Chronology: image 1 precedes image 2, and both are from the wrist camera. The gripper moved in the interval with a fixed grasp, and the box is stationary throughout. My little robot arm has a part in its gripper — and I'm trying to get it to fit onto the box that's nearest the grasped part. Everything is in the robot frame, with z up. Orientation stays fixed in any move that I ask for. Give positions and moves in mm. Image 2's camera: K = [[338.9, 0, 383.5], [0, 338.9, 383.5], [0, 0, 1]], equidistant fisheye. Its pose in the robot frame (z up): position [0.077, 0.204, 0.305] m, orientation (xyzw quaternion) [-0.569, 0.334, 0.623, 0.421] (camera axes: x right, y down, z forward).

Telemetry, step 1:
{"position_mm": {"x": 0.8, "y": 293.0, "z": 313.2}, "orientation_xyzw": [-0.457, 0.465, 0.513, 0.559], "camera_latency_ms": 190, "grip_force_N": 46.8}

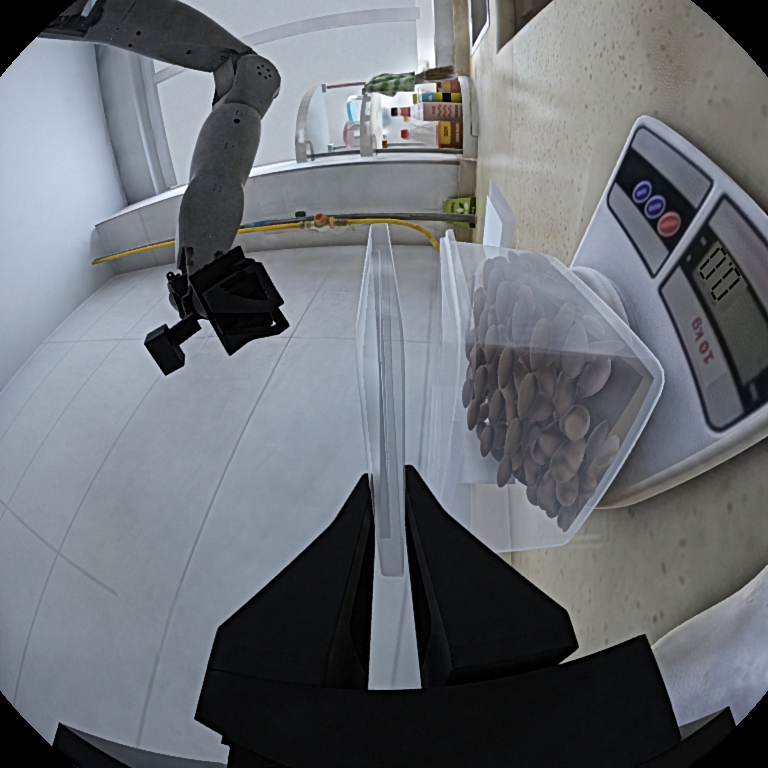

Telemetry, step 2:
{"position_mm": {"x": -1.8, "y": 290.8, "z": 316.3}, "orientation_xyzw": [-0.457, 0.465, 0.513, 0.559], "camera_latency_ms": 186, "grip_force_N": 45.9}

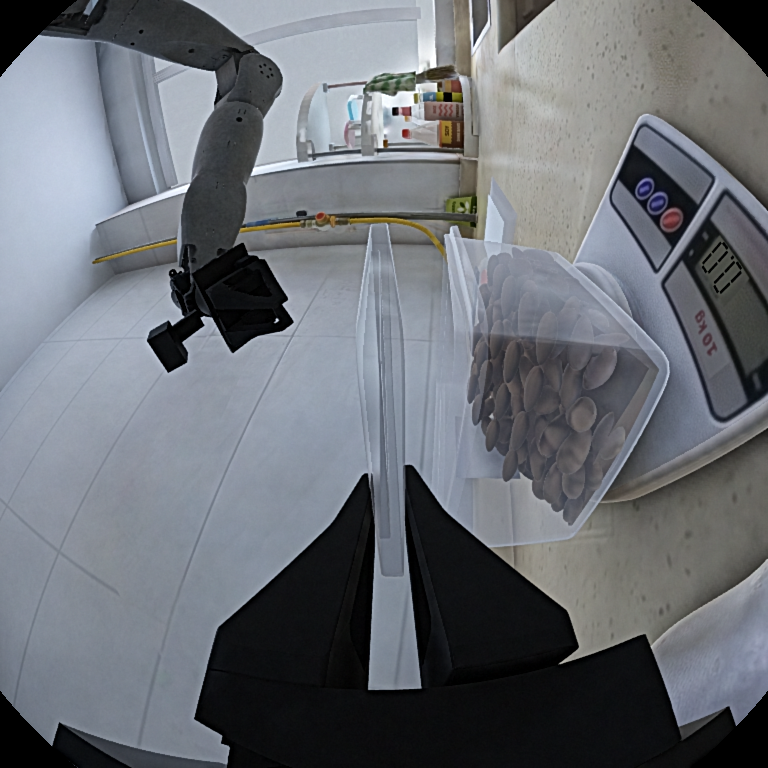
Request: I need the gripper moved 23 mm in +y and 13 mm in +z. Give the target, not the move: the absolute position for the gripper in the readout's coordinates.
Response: {"x": -1.8, "y": 313.8, "z": 329.3}
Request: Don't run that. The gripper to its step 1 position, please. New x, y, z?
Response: {"x": 0.8, "y": 293.0, "z": 313.2}
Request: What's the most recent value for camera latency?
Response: 186 ms
